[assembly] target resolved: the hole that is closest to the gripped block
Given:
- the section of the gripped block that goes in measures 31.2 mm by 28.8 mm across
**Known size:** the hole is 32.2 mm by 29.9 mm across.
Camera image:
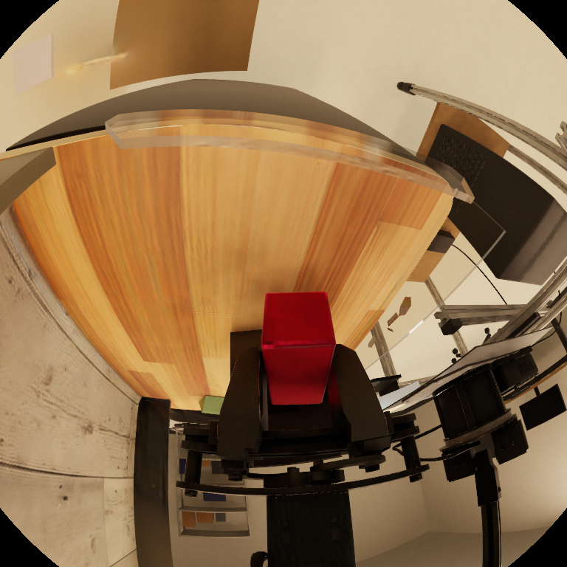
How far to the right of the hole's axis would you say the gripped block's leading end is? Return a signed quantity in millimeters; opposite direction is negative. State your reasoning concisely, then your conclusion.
Leading end at (296, 382), hole at (272, 388)
Gap along the axis ≈ 5.1 mm
Pushed straight in, it lands at (296, 384)
Its miss has a component of 23.8 px right
Scale that way ≈ 1.62 px/mm
Offset = 23.8 / 1.62 = 14.7 mm
Final answer: 14.7
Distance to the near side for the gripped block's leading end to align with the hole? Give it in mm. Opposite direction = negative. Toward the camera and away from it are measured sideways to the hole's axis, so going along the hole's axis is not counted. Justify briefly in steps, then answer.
Leading end at (296, 382), hole at (272, 388)
Gap along the axis ≈ 5.1 mm
Pushed straight in, it lands at (296, 384)
Its miss has a component of 1.8 px to the far side
Scale that way ≈ 1.5 px/mm
Offset = 1.8 / 1.5 = 1.2 mm
Final answer: 1.2
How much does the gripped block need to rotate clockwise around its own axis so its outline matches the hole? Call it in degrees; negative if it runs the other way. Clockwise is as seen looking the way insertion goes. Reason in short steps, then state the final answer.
Across its leading end, its midline runs from (272, 382) to (319, 381)
Matched to the hole, that would run from (272, 384) to (319, 379)
So it's rolled about 6° clockwise
Final answer: -6
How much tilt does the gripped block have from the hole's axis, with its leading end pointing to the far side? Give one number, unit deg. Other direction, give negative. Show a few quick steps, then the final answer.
If it were straight, the gripped block would be seen about 19° from end-on
It's seen about 27° from end-on
Its tail end leans 27 - 19 = 8° to the far side, so its leading end points to the near side
Final answer: -8
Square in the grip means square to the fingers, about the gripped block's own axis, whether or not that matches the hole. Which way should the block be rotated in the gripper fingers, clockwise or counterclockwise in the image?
Counterclockwise
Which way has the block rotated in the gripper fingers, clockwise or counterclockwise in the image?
Clockwise
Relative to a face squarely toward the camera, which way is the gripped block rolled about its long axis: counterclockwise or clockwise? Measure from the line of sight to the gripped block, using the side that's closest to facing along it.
counterclockwise
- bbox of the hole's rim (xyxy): [247, 362, 300, 415]
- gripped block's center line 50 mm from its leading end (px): (297, 330)
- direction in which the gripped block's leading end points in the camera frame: [0.03, 0.76, 0.65]
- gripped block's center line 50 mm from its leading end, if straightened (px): (297, 344)
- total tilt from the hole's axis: 8 degrees
